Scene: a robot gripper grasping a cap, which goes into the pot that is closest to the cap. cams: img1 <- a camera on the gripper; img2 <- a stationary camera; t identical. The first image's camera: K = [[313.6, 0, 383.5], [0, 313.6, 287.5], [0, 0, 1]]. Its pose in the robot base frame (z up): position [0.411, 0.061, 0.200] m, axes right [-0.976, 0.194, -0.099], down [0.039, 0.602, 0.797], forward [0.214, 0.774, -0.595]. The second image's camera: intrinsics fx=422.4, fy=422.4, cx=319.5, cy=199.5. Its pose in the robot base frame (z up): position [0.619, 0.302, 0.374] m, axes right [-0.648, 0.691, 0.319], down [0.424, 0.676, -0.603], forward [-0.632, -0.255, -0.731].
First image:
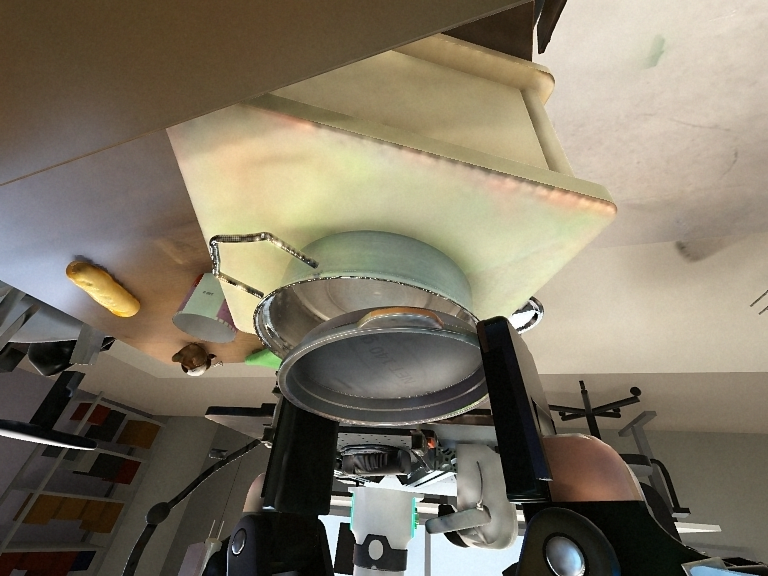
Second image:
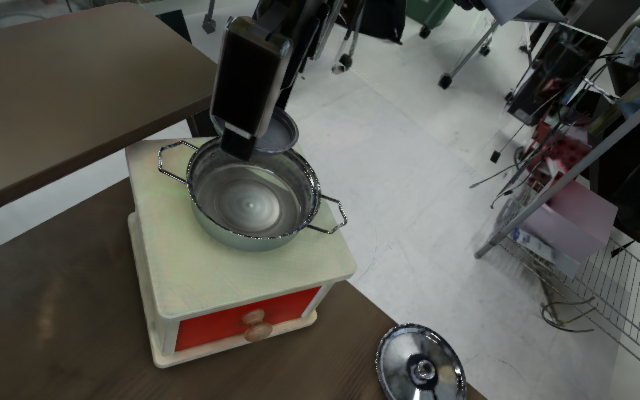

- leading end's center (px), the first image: [391, 361]
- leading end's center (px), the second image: [252, 130]
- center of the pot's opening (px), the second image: [257, 181]
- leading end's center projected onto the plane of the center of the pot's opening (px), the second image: [247, 148]
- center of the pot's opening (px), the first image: [370, 348]
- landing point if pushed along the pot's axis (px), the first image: [396, 311]
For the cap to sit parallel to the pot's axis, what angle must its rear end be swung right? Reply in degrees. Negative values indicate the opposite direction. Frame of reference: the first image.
-7
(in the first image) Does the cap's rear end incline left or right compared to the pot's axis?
right
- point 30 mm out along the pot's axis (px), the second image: [266, 153]
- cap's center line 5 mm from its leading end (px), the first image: [392, 376]
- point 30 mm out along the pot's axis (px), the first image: [360, 421]
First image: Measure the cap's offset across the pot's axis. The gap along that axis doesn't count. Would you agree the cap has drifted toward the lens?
Yes
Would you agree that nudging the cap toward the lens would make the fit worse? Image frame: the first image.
Yes
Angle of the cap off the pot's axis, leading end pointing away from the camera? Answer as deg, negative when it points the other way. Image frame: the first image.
5
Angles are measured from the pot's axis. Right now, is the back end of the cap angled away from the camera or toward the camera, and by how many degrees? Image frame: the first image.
Toward the camera, 5 degrees
